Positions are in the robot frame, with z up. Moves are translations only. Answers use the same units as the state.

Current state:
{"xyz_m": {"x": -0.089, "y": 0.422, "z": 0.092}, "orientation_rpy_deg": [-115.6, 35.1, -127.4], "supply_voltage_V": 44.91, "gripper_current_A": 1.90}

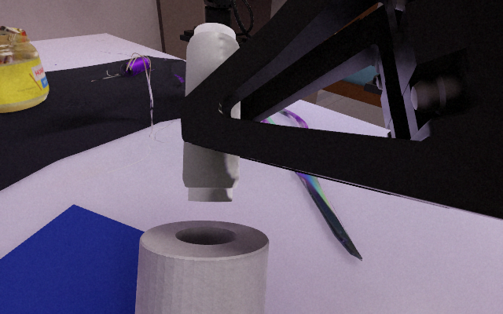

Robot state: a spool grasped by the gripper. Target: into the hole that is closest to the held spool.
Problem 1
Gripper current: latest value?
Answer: 1.90 A
